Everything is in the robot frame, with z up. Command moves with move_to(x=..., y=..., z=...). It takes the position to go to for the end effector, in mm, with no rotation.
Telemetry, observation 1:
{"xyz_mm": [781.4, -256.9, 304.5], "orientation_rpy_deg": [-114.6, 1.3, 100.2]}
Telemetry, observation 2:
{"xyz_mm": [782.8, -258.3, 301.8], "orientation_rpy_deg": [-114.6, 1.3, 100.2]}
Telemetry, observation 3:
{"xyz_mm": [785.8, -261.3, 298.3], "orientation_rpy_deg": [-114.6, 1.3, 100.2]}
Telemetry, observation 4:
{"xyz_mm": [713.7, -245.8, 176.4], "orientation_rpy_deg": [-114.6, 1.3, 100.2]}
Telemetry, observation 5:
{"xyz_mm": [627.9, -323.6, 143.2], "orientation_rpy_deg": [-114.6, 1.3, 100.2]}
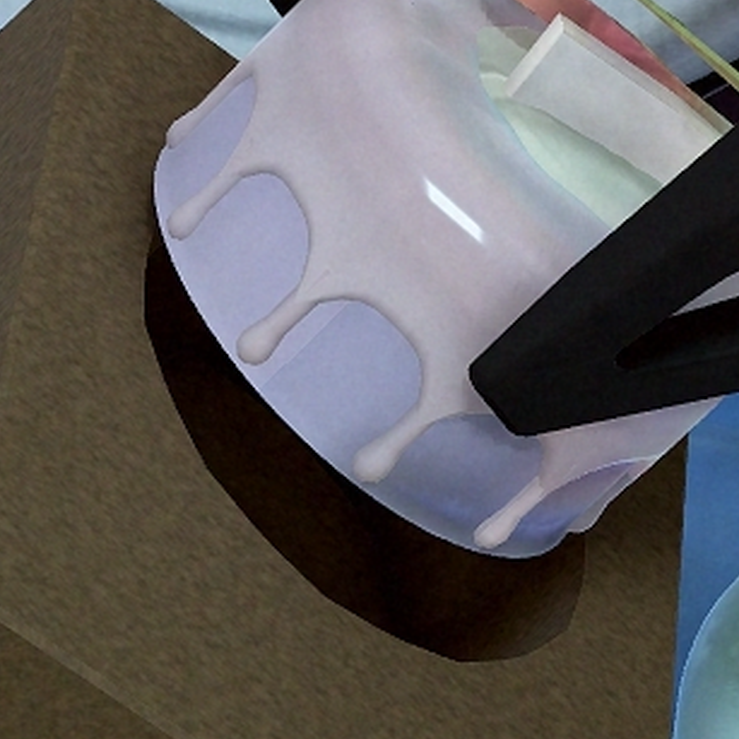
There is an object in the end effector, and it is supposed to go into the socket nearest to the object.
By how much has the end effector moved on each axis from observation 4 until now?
[-85.8, -77.8, -33.2]
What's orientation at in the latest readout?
[-114.6, 1.3, 100.2]
